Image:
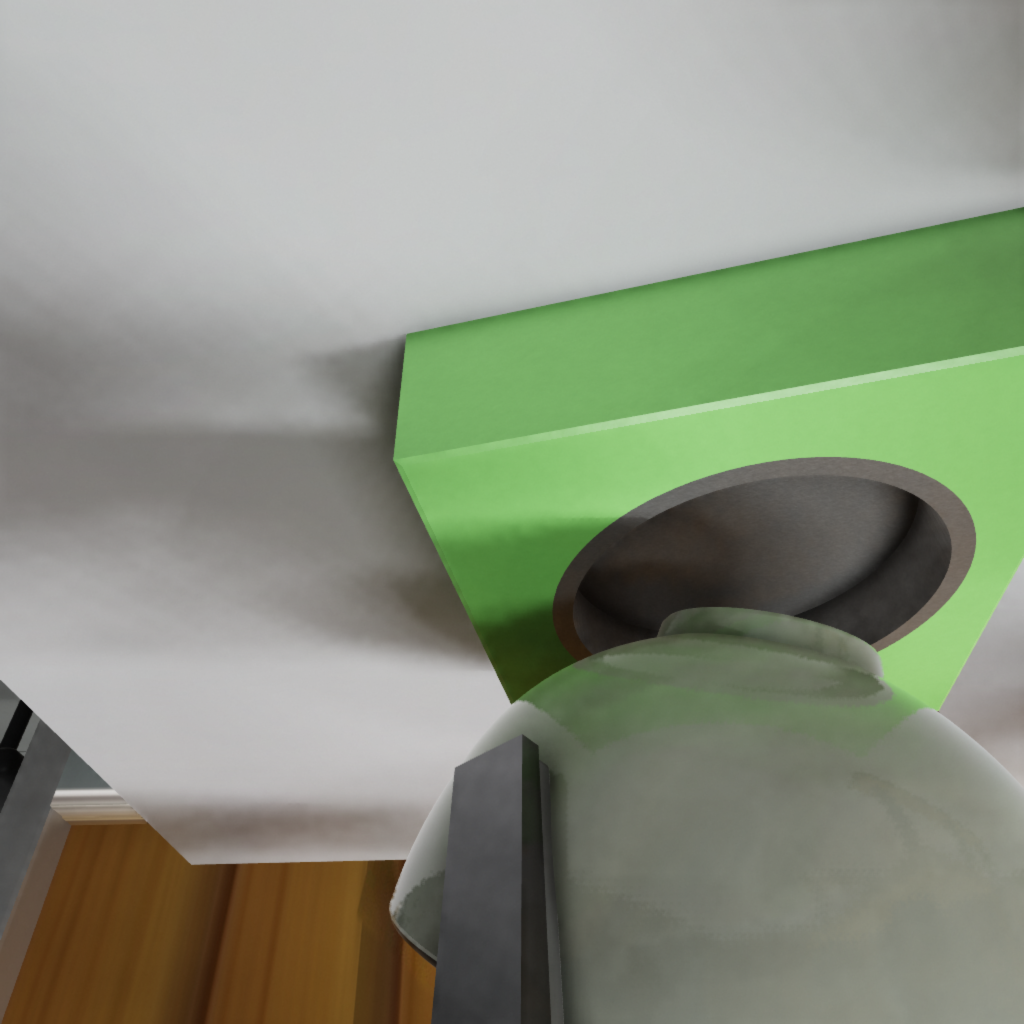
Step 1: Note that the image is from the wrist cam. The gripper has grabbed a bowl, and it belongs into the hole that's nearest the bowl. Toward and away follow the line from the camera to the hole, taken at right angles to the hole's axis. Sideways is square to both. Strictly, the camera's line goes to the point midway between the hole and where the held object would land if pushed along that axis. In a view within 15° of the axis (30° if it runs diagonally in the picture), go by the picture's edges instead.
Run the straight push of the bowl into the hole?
No. Tilt the bowl's rear end 23 deg to the right and 11 deg toward the viewer, pivoting on its leading end. Then slide it straight in.
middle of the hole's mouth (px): [754, 601]
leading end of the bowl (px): [766, 641]
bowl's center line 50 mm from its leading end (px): [728, 921]
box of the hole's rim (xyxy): [574, 475, 951, 686]
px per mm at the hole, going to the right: 5.0
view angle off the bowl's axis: 75 deg
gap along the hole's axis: 10 mm
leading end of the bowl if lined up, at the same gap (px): [766, 642]
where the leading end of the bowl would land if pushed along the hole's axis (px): [754, 600]
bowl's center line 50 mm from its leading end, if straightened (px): [855, 930]
